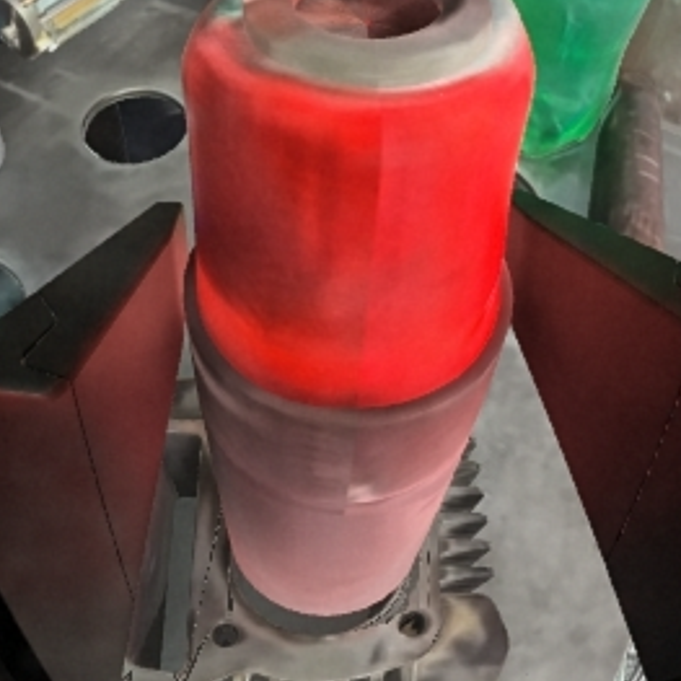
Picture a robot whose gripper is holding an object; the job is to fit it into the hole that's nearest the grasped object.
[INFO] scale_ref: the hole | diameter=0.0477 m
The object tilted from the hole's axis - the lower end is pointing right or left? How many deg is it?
1 degree right
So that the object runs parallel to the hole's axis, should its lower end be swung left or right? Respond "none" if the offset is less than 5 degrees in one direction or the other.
none
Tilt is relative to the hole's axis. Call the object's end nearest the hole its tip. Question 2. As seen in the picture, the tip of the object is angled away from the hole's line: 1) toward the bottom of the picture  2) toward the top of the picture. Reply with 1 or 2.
1
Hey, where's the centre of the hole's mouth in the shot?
(318, 555)
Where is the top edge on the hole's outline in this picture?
(316, 478)
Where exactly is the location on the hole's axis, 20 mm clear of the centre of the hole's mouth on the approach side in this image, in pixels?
(322, 539)
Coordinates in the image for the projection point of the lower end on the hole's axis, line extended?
(325, 528)
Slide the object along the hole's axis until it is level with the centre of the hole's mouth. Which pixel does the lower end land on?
(318, 554)
